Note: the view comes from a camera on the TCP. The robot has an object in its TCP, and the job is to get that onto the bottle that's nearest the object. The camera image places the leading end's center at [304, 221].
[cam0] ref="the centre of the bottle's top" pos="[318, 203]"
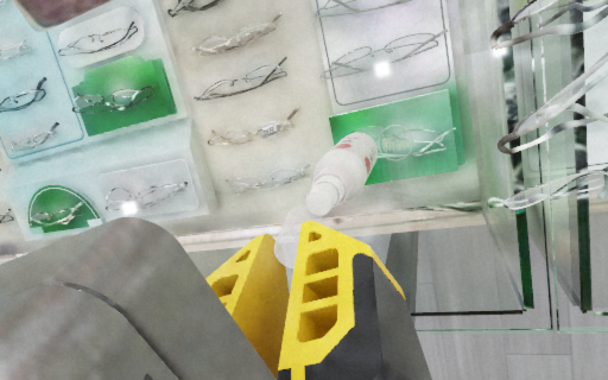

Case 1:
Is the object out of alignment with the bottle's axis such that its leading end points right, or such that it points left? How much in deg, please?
6.3° left
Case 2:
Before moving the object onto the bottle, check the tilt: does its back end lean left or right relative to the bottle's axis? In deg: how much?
6.3° right
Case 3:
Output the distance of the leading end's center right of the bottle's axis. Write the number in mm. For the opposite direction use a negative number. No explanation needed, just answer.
-4
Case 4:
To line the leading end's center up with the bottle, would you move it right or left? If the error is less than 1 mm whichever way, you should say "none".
Right
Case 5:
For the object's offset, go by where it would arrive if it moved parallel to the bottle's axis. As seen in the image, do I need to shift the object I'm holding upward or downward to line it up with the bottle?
upward
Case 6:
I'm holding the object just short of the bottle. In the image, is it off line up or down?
down
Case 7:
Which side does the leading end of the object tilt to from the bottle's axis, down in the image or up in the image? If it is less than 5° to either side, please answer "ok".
Up
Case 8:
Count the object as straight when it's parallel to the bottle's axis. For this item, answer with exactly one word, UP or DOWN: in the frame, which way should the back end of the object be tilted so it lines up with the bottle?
UP
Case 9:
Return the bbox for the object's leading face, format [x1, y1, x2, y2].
[286, 204, 323, 237]
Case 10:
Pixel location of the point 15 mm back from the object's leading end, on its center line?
[298, 239]
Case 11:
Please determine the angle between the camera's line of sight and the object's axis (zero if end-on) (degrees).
31.7
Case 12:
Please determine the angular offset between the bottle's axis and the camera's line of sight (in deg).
24.6
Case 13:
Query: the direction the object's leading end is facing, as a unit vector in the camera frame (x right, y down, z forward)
[0.18, -0.42, 0.89]
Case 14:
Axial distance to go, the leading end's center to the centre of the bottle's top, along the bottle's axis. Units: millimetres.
8 mm
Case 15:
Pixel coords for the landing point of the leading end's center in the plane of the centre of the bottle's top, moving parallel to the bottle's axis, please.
[309, 214]
